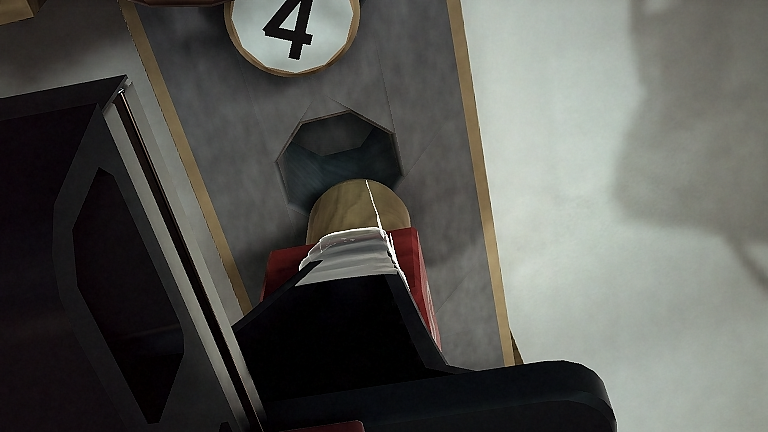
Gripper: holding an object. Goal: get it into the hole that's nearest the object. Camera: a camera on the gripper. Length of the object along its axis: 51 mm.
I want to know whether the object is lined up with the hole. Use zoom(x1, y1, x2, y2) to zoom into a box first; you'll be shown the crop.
zoom(150, 70, 490, 410)
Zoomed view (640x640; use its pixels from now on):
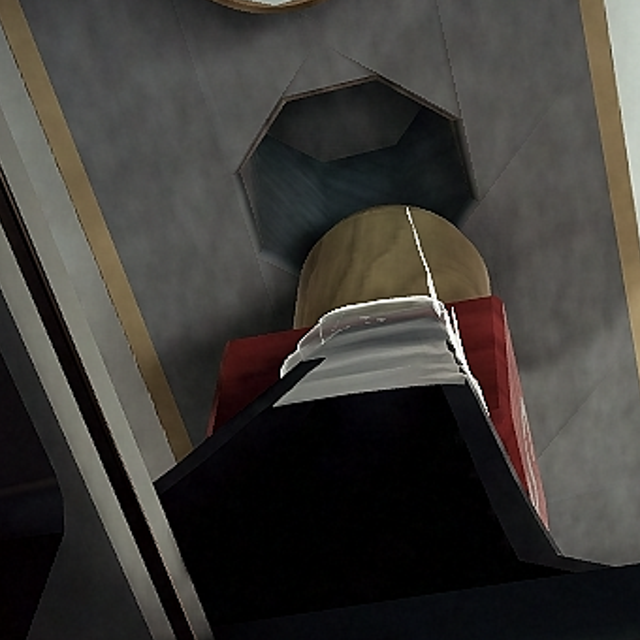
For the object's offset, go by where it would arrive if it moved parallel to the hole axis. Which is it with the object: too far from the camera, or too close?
Too far from the camera, 12.1 mm.
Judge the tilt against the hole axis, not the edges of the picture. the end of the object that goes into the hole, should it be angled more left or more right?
left
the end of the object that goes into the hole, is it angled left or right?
right
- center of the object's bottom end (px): [395, 275]
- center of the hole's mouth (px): [356, 189]
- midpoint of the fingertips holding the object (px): [406, 460]
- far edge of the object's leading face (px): [407, 345]
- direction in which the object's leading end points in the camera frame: [-0.01, -0.54, 0.84]
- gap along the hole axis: 0.0023 m
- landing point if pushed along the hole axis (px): [393, 265]
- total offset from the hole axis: 0.0124 m
